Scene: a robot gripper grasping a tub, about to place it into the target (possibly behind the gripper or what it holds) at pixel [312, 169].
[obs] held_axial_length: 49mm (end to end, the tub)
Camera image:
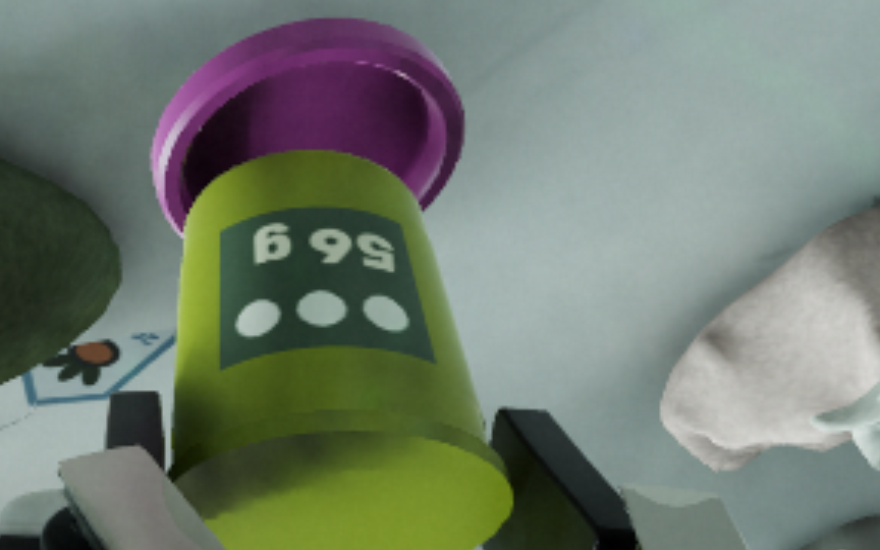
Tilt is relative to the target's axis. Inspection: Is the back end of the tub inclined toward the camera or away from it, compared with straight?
The back end is inclined 2° away from the camera.

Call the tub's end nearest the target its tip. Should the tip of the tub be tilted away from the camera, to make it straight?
Yes

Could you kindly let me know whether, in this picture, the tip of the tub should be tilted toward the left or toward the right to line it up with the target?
The tip should be tilted toward the left.

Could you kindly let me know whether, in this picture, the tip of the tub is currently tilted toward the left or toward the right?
The tip is tilted toward the right.

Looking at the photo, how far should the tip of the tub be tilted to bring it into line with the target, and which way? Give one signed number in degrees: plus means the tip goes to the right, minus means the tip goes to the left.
-10°

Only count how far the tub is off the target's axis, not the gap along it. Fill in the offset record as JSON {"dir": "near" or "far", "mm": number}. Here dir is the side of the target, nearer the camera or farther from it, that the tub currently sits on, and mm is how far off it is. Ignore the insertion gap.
{"dir": "far", "mm": 3}

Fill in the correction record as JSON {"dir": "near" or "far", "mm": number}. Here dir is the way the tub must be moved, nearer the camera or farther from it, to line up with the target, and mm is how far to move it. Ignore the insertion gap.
{"dir": "near", "mm": 3}

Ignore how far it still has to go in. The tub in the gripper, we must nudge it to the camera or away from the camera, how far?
To the camera, 3 mm.

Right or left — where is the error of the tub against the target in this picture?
Left

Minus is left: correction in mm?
4 mm
